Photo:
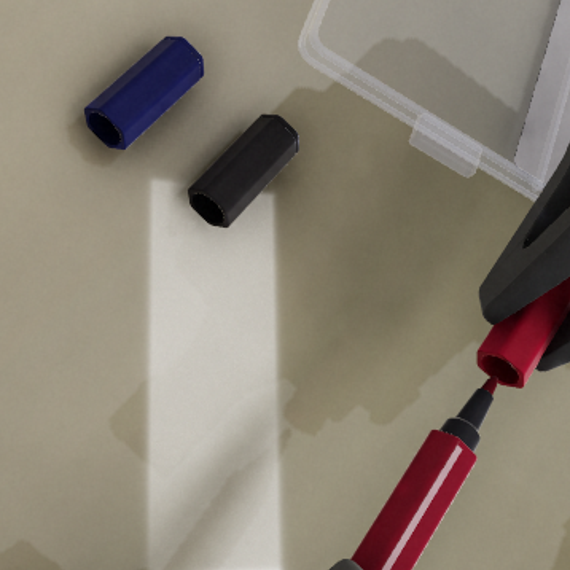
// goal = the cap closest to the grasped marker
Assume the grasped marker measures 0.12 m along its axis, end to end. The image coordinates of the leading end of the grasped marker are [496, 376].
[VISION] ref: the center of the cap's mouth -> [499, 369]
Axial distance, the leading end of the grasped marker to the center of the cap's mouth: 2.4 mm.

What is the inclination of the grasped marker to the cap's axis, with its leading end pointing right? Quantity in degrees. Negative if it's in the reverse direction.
-0.8
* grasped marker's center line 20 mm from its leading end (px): [446, 458]
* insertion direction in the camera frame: [0.52, -0.70, 0.49]
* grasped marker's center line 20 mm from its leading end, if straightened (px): [444, 458]
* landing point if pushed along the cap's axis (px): [502, 366]
